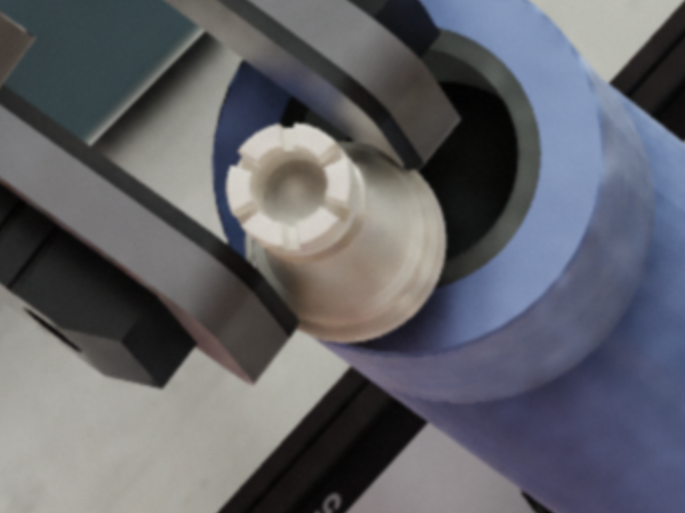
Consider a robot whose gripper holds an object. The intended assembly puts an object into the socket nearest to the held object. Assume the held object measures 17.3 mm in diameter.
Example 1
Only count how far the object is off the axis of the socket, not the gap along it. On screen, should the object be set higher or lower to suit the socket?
higher
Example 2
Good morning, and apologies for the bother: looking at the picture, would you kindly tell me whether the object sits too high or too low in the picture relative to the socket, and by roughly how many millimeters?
Too low, by 8.5 mm
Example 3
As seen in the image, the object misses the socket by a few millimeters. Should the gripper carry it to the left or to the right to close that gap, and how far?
To the right, 4.1 mm
